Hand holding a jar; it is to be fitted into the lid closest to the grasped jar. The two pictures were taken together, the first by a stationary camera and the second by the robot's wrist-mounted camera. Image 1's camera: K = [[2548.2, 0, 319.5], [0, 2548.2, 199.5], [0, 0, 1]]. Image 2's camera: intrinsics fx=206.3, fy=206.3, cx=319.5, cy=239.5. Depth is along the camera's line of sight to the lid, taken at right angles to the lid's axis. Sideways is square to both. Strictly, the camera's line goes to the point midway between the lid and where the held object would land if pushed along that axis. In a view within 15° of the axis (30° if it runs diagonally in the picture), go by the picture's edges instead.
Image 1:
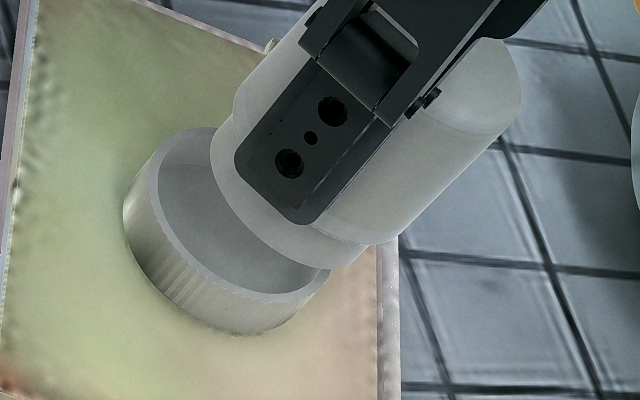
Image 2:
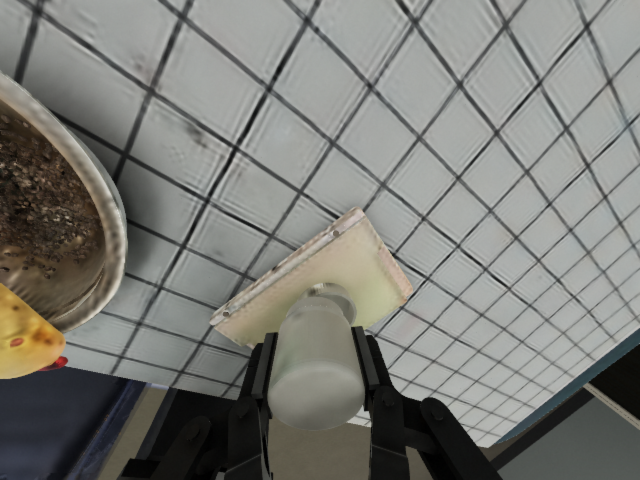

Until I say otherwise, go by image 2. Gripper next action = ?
Swing the jar's tail end 7 deg right and 3 deg away from the camera, pivoting on its leading end. Move the jar 9.1 mm right and 5.1 mm away from the camera. Then push it straight in.
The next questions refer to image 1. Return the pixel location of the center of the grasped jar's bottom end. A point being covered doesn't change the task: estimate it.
(288, 192)
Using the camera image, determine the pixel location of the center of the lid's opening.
(243, 212)
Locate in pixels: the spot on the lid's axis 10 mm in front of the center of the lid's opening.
(265, 186)
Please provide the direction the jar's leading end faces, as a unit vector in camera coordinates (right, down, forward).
[-0.59, 0.60, 0.54]
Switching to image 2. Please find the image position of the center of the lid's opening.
(327, 317)
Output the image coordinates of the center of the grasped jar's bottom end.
(314, 320)
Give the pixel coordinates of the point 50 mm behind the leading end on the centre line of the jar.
(316, 394)
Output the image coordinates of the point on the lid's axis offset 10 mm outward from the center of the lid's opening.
(329, 328)
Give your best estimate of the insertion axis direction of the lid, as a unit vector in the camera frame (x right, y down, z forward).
[-0.17, -0.37, 0.91]
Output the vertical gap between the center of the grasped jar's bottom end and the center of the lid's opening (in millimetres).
4.8 mm
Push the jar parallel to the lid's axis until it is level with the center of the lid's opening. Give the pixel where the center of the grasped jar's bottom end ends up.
(313, 316)
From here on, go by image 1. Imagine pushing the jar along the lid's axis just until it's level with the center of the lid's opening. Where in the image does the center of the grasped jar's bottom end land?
(277, 205)
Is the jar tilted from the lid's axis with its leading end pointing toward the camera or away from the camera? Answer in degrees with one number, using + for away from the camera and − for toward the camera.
-7
